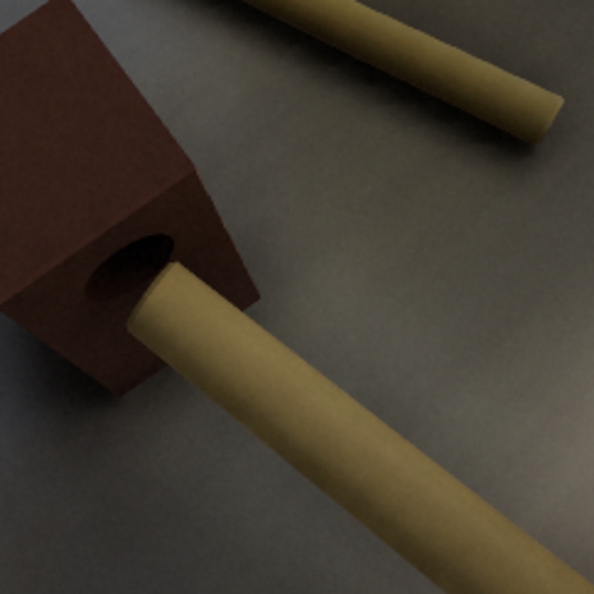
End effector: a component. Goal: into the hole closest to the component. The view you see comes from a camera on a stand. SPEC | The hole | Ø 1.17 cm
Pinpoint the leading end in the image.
(149, 293)

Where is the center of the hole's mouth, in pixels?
(129, 268)

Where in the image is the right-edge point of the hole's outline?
(173, 239)

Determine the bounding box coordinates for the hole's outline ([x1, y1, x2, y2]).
[84, 233, 174, 301]

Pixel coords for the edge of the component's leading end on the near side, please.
(149, 286)

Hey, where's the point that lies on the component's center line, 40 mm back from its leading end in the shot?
(484, 561)

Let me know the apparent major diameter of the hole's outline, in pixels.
104 px

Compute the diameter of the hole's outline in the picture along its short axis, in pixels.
42 px

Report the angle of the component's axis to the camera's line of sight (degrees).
85 degrees

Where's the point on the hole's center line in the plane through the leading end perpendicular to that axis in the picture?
(146, 294)

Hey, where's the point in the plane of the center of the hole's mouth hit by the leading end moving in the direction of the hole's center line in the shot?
(132, 266)

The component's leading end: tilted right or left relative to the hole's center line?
left

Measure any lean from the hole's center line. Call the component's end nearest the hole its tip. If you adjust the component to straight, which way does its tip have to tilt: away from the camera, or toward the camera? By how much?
Away from the camera, 16 degrees

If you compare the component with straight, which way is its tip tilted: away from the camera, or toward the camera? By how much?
Toward the camera, 16 degrees
